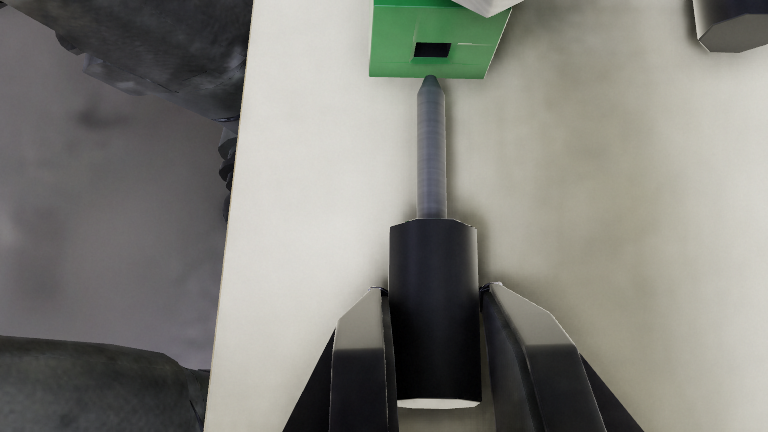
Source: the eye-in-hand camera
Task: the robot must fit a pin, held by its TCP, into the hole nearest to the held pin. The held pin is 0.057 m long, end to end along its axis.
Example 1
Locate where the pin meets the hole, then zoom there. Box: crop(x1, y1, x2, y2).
crop(310, 0, 540, 230)
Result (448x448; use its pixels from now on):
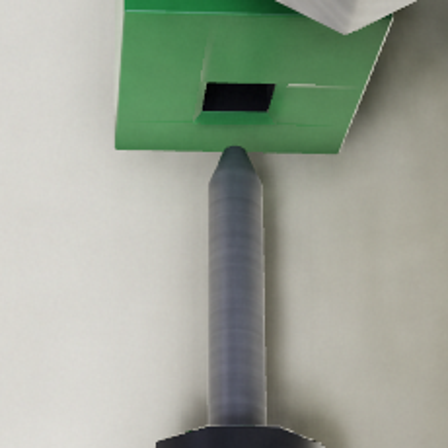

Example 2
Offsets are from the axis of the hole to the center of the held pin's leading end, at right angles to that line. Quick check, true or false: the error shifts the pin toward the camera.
False

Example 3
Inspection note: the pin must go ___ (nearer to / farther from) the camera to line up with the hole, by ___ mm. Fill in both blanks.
Nearer to, 2.5 mm

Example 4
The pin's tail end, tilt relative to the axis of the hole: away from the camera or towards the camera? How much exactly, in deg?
Towards, 4 degrees

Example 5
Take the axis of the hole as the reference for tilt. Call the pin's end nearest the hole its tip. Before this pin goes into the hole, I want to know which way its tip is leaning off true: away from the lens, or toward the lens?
Away from the lens

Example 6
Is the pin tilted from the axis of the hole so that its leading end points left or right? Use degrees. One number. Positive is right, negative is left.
0
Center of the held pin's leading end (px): (234,148)
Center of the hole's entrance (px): (238,101)
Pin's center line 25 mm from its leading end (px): (236,404)
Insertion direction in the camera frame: [0.01, -0.96, 0.27]
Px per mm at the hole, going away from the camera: 5.3
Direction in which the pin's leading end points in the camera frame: [0.01, -0.94, 0.34]
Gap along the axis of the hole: 0.0034 m
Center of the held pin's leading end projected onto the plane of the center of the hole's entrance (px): (234,114)
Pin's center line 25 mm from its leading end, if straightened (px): (236,411)
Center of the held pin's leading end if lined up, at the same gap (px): (238,136)
